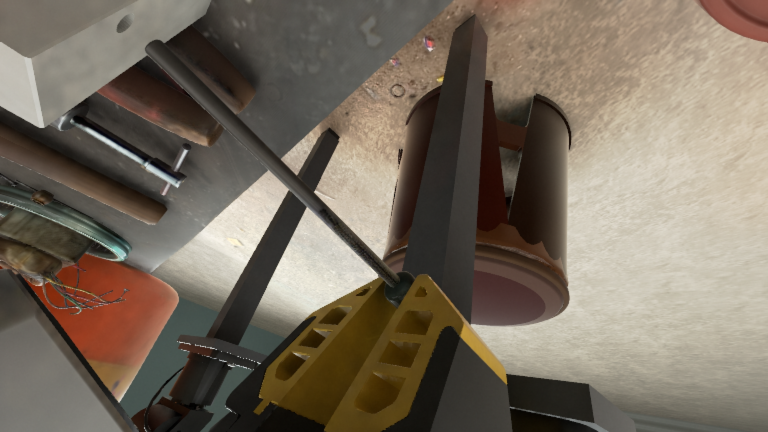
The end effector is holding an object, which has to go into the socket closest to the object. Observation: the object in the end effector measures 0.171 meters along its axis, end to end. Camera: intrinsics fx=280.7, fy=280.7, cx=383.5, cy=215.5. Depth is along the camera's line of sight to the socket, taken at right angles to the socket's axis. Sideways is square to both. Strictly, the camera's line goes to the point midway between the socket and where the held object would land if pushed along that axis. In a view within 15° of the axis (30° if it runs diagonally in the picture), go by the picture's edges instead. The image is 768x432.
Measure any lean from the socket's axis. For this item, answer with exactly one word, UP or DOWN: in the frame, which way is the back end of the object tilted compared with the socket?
DOWN
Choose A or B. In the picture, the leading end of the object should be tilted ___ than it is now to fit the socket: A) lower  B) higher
A
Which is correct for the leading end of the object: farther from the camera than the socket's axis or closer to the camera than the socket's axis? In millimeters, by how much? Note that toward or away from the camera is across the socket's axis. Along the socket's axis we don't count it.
closer, 4 mm
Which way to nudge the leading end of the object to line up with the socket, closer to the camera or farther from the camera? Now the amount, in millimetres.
farther, 4 mm
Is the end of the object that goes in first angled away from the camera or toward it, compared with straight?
away
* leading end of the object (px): (151, 44)
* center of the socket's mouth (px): (125, 23)
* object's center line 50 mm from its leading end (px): (294, 188)
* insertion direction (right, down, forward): [-0.65, -0.55, -0.52]
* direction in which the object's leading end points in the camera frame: [-0.59, -0.69, -0.42]
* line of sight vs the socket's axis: 73°
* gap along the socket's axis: 7 mm
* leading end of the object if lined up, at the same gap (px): (156, 47)
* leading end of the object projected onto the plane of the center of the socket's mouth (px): (119, 18)
